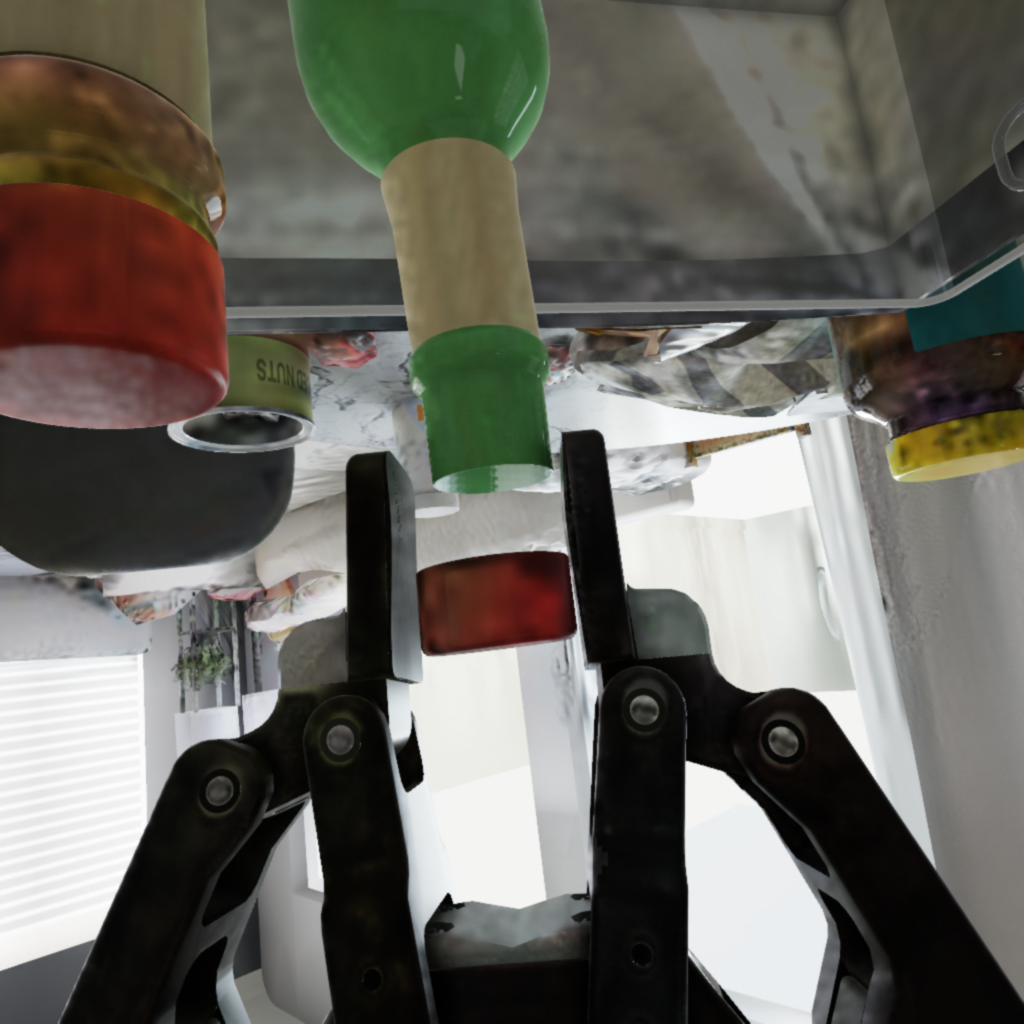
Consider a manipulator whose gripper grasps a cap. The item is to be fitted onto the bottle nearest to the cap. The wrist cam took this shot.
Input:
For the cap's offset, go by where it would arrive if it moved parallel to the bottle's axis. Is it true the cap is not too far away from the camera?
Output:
Yes
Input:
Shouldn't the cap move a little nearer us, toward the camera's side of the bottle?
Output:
No
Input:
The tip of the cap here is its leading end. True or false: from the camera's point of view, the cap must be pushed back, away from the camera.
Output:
True
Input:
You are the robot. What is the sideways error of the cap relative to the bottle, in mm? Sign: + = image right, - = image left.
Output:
-1.8 mm
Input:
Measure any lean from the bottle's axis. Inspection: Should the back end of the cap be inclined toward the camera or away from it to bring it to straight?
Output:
The back end should be inclined 1.6° away from the camera.
